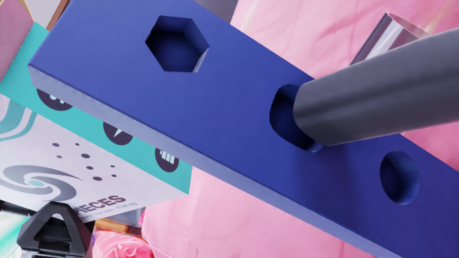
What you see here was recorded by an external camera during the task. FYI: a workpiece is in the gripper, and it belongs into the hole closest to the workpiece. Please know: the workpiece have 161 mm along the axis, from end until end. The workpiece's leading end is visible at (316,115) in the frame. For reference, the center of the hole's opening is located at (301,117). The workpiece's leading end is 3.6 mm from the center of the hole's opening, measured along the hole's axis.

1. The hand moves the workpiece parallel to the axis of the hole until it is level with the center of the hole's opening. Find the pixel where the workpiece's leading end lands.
(310,117)
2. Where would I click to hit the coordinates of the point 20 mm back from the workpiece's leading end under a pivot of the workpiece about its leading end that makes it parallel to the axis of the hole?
(353,101)
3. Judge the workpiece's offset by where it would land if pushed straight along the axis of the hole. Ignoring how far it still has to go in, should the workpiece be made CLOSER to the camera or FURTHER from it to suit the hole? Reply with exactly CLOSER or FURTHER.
CLOSER
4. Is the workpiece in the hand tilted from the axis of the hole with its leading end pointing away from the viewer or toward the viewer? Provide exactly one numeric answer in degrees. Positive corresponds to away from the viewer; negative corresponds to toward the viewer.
-8.4
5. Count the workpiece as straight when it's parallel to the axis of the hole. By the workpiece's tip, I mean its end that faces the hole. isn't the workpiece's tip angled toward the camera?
yes
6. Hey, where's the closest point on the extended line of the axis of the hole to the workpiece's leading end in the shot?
(306,115)
